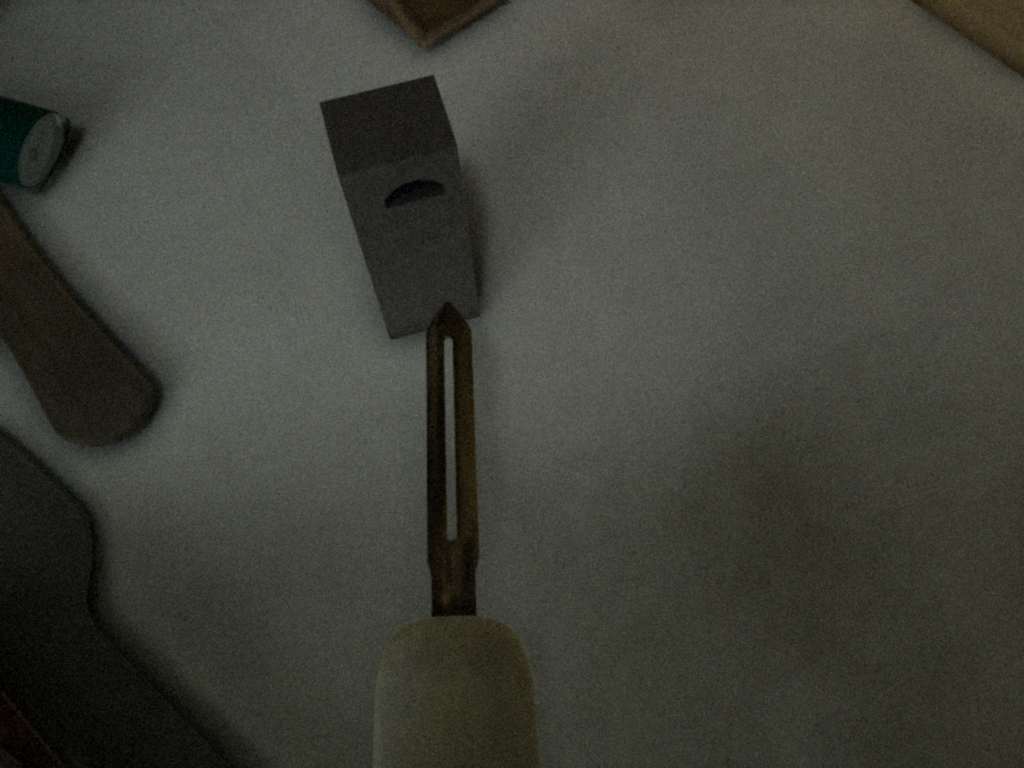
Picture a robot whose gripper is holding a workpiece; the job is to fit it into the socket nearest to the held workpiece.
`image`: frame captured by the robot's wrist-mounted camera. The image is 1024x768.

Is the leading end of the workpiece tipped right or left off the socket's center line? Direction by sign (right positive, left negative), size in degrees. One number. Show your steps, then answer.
Leading end at (447, 302)
50 mm back along its center line: (451, 520)
If it were straight, that would be at (510, 512)
The difference has a component of 58.6 px left
At about 5.14 px/mm, that's 58.6 / 5.14 = 11.4 mm
Its back end leans asin(11.4 / 50) = 13° that way, so its leading end points right
Answer: 13
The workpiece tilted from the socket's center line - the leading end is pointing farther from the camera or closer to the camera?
Farther
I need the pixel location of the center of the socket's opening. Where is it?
(413, 191)
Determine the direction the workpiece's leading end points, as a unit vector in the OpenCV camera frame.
[-0.05, -0.89, 0.46]
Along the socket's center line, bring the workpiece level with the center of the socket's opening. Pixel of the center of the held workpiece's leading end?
(414, 191)
